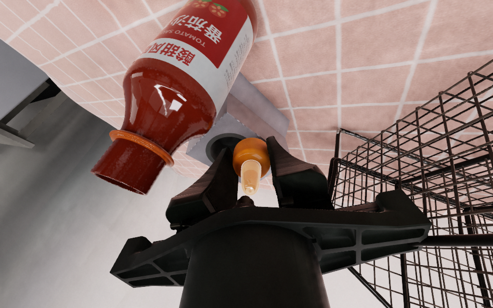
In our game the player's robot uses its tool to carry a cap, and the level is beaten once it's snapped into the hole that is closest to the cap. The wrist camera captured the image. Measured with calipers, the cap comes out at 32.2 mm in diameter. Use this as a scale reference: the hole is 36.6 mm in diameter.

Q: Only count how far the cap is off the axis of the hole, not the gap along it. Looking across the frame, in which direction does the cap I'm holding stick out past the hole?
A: To the right.
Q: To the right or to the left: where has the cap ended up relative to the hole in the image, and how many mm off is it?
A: To the right, 19.7 mm
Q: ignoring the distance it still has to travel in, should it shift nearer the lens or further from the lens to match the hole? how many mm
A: further from the lens, 5.8 mm
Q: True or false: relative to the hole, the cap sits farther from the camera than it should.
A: False
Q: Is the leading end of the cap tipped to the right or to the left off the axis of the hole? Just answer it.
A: right
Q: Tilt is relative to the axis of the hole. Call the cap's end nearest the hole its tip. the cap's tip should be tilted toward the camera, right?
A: yes
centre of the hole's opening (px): [230, 152]
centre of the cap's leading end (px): [252, 154]
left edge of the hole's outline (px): [210, 152]
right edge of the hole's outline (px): [249, 151]
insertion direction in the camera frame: [-0.04, -0.69, 0.72]
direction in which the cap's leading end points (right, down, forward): [0.03, -0.50, 0.87]
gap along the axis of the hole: 9.4 mm
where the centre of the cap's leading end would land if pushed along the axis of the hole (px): [251, 146]
